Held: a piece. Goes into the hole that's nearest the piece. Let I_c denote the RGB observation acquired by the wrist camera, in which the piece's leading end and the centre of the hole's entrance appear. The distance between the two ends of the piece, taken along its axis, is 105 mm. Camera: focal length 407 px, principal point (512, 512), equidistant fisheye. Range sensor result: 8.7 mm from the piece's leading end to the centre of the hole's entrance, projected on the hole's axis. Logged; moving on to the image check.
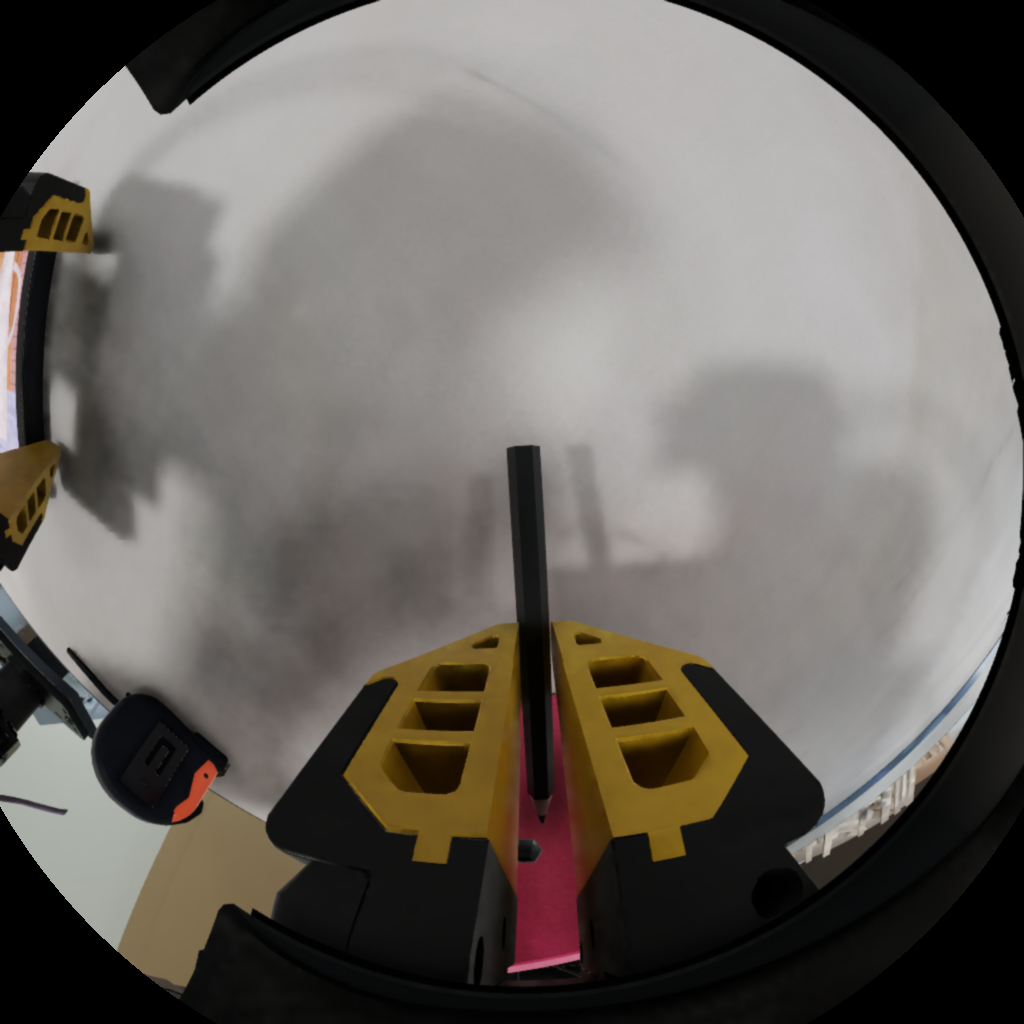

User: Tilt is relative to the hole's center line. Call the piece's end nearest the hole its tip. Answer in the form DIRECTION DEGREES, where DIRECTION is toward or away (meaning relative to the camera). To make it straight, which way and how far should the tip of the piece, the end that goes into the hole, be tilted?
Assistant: away 18
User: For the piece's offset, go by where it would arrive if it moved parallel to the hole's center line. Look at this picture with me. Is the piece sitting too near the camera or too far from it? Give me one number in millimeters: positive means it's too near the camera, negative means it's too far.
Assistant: -7.1 mm
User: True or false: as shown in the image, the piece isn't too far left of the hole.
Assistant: True
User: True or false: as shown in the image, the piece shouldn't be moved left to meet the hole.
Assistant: False
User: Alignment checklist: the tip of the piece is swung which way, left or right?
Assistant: right
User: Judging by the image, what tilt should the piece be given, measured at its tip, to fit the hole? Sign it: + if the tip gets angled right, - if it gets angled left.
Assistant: -8°
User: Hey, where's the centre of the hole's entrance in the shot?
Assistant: (526, 850)
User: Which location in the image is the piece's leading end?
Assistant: (542, 822)
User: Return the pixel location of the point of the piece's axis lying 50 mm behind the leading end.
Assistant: (536, 680)
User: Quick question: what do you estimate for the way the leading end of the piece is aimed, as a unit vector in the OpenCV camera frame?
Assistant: [0.06, 1.00, 0.05]
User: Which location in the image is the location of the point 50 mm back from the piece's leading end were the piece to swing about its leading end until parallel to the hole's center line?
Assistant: (561, 725)
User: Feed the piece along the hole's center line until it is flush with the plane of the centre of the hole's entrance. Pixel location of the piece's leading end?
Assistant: (539, 832)
